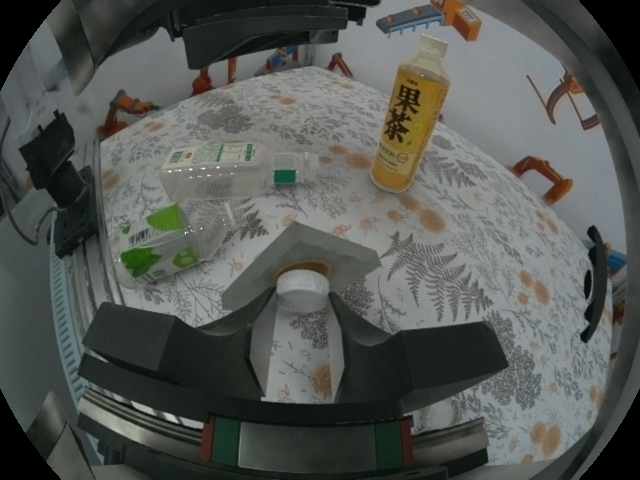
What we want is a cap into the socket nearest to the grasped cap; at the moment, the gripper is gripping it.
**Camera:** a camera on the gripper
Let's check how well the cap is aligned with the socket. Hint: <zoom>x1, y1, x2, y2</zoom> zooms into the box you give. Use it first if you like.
<zoom>250, 240, 350, 340</zoom>
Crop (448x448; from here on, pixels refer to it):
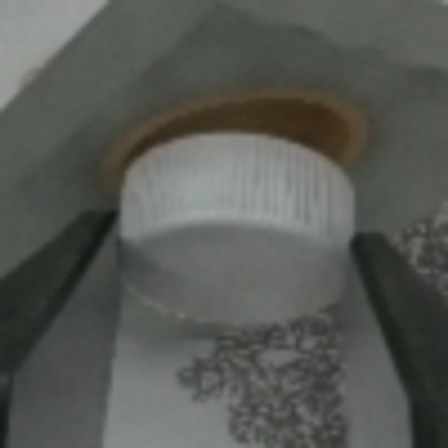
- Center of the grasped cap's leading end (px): (238, 197)
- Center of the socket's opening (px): (236, 159)
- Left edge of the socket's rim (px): (120, 182)
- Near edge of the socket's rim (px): (225, 103)
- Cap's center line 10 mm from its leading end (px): (234, 259)
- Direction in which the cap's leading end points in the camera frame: [0.01, -0.75, 0.67]
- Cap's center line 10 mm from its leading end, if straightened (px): (251, 262)
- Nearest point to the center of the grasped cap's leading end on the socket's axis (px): (242, 187)
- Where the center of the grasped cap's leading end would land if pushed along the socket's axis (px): (232, 169)
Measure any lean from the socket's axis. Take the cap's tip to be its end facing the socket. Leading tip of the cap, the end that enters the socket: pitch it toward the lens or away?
Toward the lens
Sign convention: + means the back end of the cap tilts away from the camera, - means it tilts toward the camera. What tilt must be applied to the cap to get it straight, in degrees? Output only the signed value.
+8
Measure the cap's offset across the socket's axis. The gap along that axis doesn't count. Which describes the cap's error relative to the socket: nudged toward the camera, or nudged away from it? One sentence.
It's nudged away from the camera.
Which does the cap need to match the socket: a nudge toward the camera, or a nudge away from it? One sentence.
It needs a nudge toward the camera.
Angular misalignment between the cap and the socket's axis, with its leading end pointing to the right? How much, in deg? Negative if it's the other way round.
13
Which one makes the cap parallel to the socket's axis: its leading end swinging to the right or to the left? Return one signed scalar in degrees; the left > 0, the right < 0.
13
